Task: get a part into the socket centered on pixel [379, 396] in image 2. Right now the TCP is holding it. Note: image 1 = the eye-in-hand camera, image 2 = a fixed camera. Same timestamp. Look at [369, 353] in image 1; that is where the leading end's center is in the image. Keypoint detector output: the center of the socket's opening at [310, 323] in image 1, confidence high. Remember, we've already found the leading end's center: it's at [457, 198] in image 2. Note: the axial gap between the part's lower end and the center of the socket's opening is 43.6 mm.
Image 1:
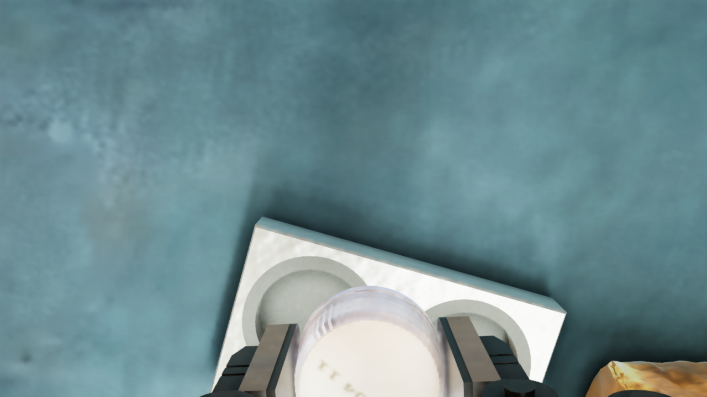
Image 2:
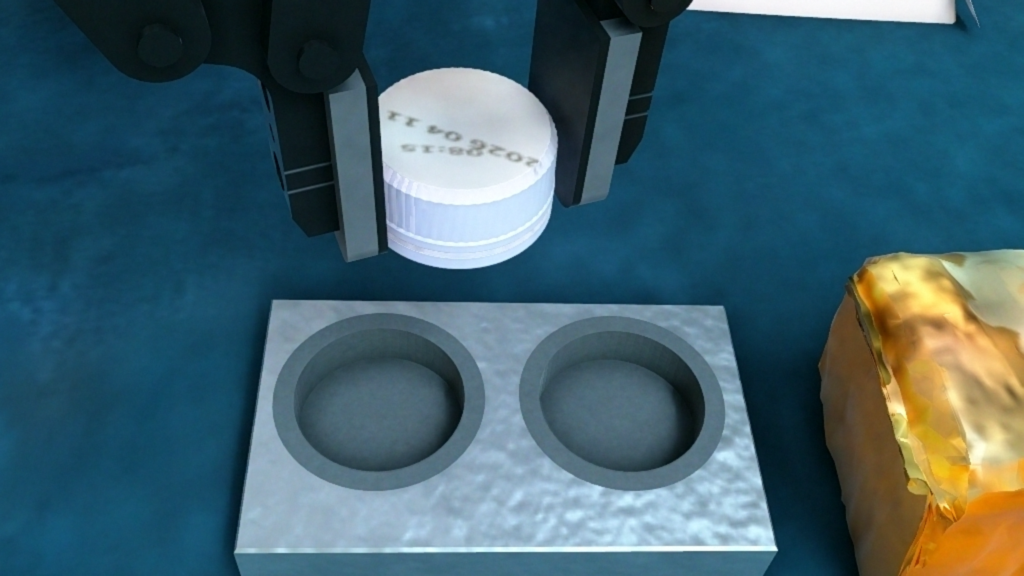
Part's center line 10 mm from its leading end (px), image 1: [369, 370]
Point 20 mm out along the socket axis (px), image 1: [305, 347]
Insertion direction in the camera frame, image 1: [0.01, -0.14, 0.99]
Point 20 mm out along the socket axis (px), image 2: [376, 335]
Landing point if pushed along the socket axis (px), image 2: [452, 347]
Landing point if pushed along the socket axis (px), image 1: [366, 298]
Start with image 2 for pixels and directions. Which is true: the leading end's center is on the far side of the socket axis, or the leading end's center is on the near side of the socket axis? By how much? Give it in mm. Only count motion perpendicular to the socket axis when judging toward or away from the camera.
11.7 mm to the far side
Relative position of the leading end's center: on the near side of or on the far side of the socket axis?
Far side
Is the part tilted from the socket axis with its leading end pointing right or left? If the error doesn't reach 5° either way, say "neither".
neither
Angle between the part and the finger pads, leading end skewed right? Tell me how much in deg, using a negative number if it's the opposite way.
0
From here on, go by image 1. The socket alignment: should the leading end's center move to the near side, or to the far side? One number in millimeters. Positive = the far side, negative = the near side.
9.3
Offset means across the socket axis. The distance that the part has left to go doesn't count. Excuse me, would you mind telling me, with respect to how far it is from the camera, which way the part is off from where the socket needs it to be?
Too near the camera
